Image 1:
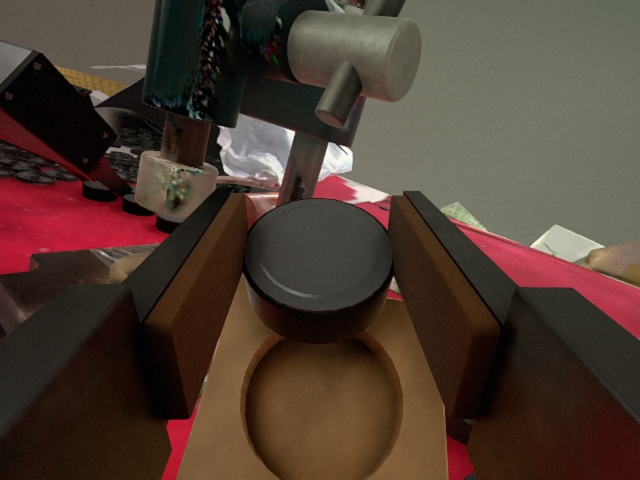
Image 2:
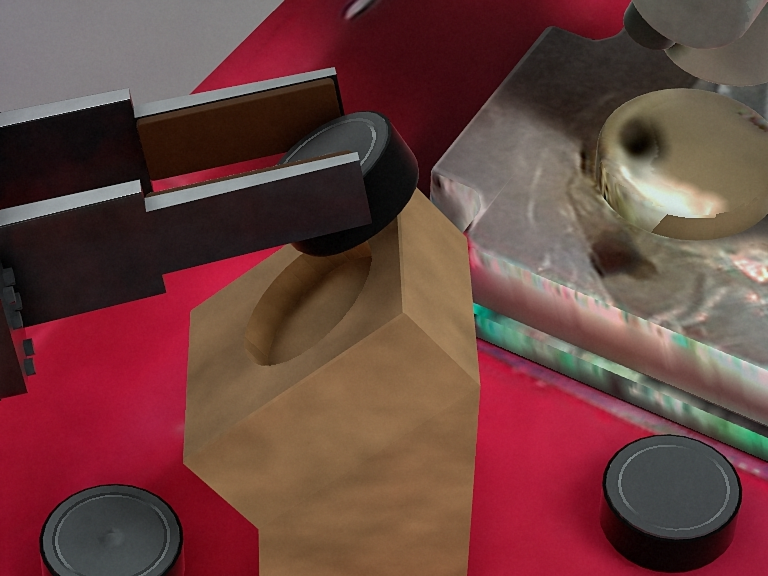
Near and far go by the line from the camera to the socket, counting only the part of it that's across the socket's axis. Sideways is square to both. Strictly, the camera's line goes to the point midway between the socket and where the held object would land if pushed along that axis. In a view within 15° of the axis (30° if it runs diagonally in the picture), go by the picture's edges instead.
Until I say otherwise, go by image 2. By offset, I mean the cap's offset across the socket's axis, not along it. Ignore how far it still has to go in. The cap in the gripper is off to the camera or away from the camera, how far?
To the camera, 5.2 mm.
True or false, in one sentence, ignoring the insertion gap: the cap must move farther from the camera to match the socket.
True, it must move farther from the camera.
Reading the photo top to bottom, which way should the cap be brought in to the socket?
Toward the bottom
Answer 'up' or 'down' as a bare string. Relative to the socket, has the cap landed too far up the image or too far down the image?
up
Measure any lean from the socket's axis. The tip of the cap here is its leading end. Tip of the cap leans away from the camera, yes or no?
Yes
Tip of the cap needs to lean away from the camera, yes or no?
No
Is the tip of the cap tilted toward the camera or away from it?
away
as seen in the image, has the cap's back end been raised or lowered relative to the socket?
it's been raised.
